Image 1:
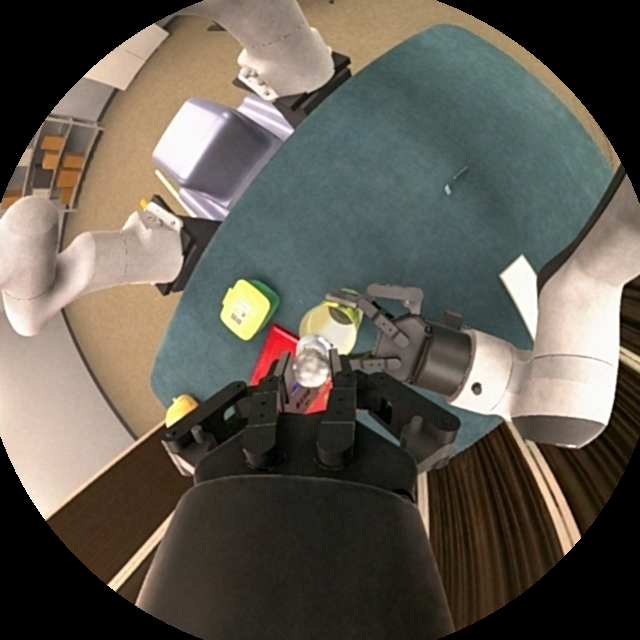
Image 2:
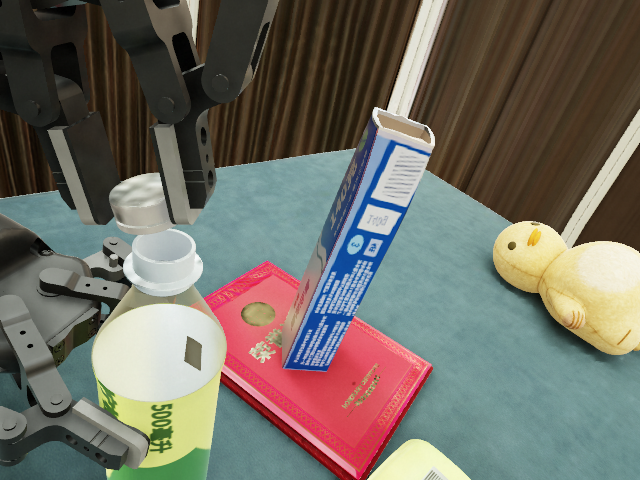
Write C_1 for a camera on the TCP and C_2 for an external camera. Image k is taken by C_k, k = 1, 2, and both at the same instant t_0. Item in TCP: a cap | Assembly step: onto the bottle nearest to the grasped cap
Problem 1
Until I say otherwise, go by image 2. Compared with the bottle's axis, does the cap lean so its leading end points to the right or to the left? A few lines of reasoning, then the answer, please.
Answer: Leading end at [153, 215]
10 mm back along its center line: [147, 193]
If it were straight, that would be at [154, 193]
The difference has a component of 7.3 px to the left
At about 2.78 px/mm, that's 7.3 / 2.78 = 2.6 mm
Its back end leans asin(2.6 / 10) = 15° that way, so its leading end points to the right
Answer: Right

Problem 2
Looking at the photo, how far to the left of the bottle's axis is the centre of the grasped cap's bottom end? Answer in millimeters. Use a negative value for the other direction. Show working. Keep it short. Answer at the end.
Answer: Leading end at [153, 215], bottle at [164, 244]
Gap along the axis ≈ 12.6 mm
Pushed straight on, it lands at [153, 240]
Its miss has a component of 11.1 px to the left
Scale that way ≈ 2.58 px/mm
Offset = 11.1 / 2.58 = 4.3 mm
Answer: 4.3

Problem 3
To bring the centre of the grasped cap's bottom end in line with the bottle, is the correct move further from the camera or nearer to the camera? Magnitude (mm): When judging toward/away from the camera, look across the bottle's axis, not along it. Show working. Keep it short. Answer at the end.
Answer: Image 2: leading end at [153, 215], bottle at [164, 244]
Image 1: leading end at [311, 365], bottle at [310, 357]
Let g be the gap along the axis, d the offset away from image 2's camera, and s the offset to the right in image 2
s ≈ -4.3 mm
In image 2 it looks 11.5 mm out along the axis: 0.8 g + 0.6 d + 0.01 s = 11.5
In image 1 it looks 4.4 mm across the axis (right is positive): 0.85 d - 0.53 s = 4.4
Solving: g = 12.6 mm, d = 2.5 mm
Answer: Nearer, 2.5 mm
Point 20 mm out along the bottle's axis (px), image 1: [302, 368]
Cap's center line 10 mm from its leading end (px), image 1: [311, 370]
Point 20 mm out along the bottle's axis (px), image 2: [165, 203]
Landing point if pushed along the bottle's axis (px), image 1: [316, 358]
